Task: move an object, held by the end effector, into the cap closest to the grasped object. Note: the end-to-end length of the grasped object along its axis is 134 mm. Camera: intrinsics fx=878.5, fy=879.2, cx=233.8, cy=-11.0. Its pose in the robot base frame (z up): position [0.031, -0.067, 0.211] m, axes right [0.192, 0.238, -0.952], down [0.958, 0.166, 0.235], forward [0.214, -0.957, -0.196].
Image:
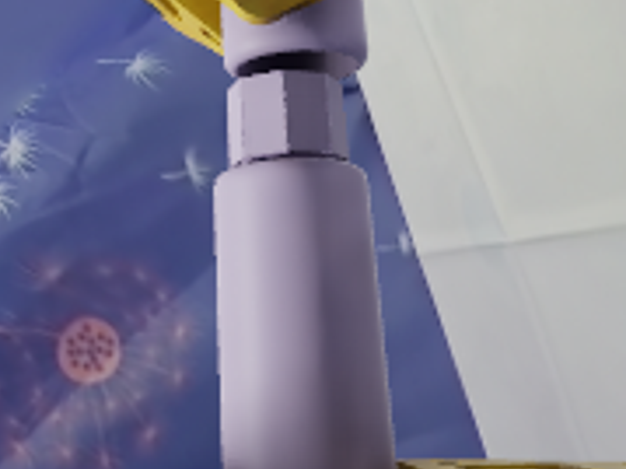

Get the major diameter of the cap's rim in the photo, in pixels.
124 px

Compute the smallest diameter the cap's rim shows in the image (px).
36 px

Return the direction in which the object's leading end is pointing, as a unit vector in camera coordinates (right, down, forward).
[-0.04, -0.92, 0.40]

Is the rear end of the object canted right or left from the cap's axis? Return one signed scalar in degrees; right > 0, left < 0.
-0.3

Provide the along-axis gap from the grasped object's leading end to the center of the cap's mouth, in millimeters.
2.8 mm

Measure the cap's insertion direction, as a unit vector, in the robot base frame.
[-0.81, -0.53, -0.25]

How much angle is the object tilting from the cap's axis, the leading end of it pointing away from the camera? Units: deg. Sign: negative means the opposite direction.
1.2

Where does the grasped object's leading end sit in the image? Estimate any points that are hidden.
(284, 88)

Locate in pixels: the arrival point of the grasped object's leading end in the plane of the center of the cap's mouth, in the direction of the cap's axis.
(282, 69)

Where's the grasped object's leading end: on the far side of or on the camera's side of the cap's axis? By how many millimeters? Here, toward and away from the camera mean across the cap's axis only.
Camera's side, 0.3 mm

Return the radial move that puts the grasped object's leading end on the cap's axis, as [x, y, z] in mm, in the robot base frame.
[0.4, 0.4, -2.0]

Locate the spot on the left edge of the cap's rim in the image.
(235, 73)

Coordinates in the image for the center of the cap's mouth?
(297, 69)

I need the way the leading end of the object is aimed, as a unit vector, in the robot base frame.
[-0.80, -0.54, -0.26]
